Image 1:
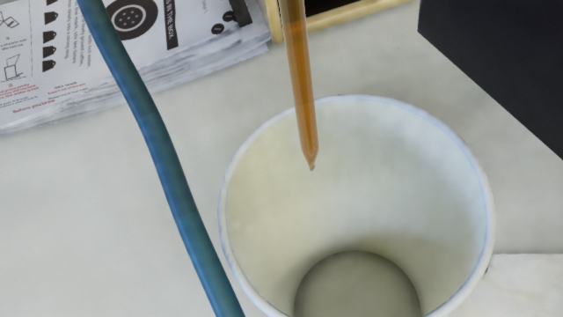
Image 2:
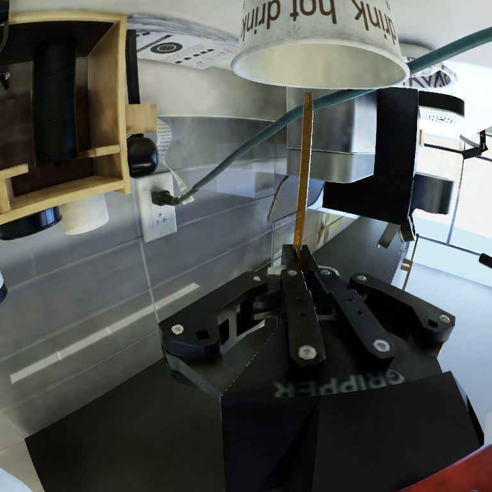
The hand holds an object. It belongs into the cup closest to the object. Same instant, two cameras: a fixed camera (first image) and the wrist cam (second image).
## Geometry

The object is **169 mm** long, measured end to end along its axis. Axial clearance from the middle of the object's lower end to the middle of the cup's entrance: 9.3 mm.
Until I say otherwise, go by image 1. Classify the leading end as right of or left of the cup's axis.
left
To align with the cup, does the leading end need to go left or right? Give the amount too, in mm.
11.0 mm right
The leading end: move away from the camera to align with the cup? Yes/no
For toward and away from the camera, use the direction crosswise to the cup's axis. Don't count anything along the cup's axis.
no
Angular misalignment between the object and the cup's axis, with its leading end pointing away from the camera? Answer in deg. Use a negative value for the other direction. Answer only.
-2
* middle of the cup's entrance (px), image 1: (350, 200)
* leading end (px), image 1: (312, 166)
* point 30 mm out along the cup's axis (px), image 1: (348, 147)
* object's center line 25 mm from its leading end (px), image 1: (305, 115)
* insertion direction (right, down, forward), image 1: [0.13, 0.55, 0.83]
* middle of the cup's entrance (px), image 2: (320, 72)
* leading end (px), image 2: (308, 92)
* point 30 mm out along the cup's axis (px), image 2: (320, 127)
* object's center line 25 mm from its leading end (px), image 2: (306, 135)
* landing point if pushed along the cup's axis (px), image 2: (308, 77)
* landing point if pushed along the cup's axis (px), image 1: (314, 181)
